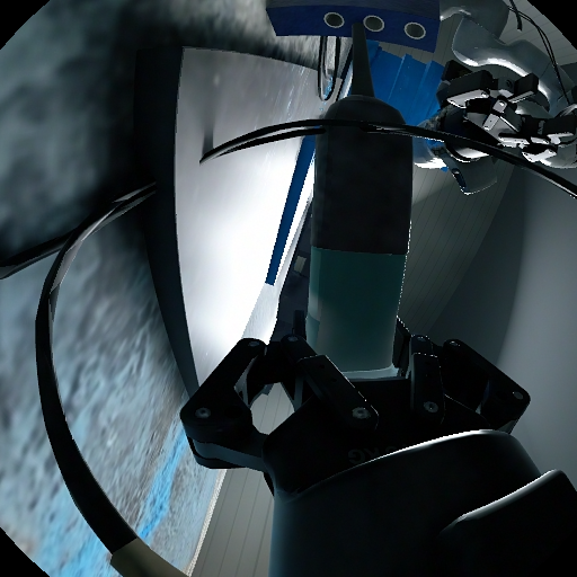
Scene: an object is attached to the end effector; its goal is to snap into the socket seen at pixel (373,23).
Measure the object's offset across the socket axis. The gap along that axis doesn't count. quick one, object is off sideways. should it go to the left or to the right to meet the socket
to the right
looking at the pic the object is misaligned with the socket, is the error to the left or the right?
to the left
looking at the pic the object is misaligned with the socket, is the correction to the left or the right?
to the right
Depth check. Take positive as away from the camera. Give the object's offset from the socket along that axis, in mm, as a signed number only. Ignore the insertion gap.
+3.6
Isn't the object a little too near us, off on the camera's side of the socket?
No
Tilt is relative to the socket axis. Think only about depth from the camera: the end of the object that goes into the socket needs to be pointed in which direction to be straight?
Away from the camera
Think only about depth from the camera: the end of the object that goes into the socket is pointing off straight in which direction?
Toward the camera
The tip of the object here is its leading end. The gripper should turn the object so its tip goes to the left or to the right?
So the tip goes to the right.
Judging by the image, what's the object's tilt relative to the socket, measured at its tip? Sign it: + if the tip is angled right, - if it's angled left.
-17°
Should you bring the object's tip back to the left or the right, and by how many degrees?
The right, 17°
